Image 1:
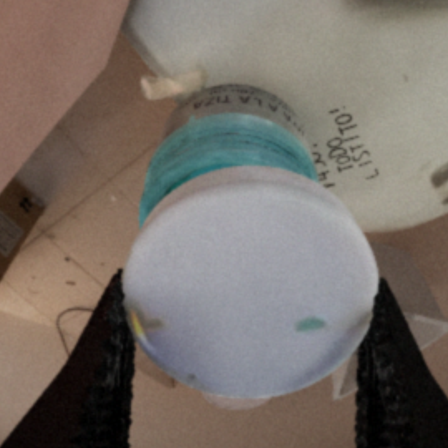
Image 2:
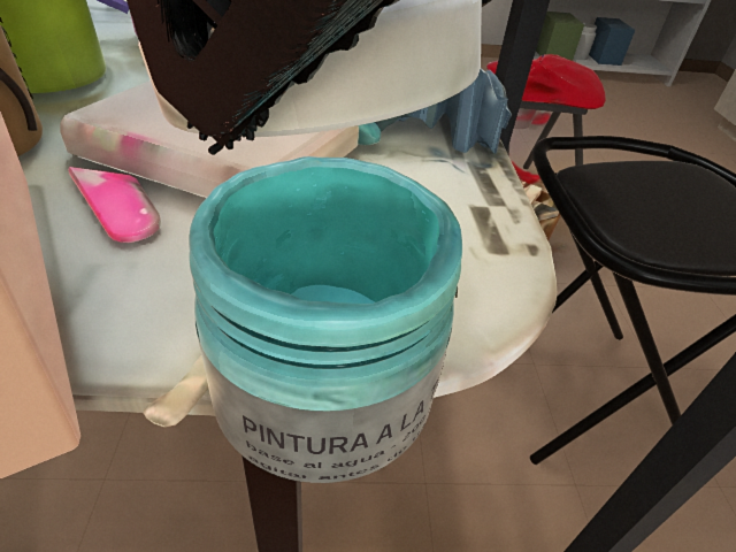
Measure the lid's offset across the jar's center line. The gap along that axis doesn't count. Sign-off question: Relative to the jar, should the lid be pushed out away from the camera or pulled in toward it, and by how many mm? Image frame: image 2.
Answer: In toward the camera, 10 mm
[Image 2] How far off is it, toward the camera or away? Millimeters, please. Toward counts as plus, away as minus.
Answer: -10 mm
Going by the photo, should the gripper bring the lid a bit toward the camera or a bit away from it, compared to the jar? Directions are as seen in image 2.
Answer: A bit toward the camera, 10 mm.
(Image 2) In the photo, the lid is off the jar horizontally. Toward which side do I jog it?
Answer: The right side
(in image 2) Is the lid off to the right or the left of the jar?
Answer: It's off to the left.
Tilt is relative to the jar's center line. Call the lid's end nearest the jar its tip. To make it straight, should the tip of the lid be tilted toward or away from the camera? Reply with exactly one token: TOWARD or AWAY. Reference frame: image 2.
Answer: AWAY
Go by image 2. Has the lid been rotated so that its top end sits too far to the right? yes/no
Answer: no
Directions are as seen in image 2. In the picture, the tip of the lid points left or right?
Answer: right
